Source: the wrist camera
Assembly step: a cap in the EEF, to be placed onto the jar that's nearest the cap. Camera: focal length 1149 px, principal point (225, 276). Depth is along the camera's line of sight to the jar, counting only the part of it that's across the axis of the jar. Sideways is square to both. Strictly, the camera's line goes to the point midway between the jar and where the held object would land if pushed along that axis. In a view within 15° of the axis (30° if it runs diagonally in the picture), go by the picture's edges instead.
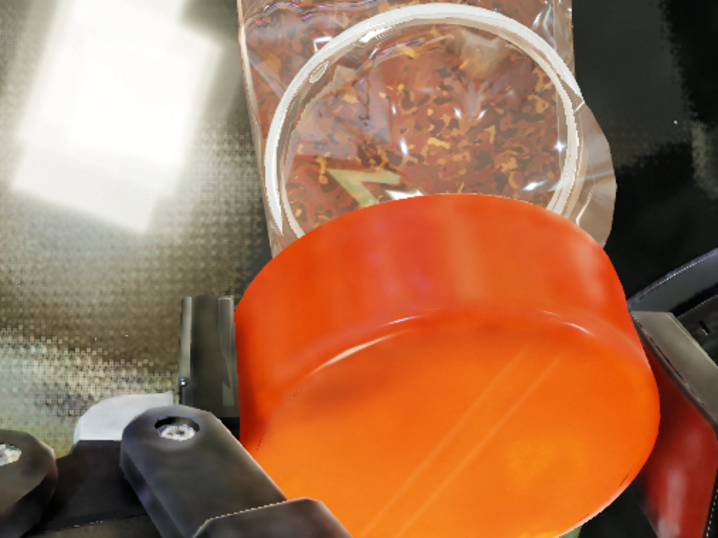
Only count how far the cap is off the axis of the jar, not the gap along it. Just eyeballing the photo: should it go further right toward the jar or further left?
It should go further right.
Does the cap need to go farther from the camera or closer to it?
Closer to the camera, by 9 mm.
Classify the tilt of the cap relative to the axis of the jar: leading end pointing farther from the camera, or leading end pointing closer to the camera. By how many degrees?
Closer, 16 degrees
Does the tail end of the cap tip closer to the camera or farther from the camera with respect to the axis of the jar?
Farther
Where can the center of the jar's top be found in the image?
(449, 215)
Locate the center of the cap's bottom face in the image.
(421, 339)
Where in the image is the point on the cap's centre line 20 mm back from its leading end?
(445, 450)
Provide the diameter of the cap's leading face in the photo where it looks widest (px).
398 px
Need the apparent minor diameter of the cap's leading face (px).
262 px
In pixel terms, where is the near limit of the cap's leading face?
(361, 202)
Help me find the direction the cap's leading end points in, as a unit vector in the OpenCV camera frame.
[-0.03, -0.69, 0.73]
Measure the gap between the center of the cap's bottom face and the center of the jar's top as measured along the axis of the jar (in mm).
16 mm
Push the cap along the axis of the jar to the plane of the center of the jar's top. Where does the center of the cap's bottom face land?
(405, 288)
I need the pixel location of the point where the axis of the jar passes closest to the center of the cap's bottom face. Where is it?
(469, 262)
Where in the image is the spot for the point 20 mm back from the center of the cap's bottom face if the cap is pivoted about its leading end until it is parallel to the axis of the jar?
(446, 418)
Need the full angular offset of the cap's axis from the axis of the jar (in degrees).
16 degrees
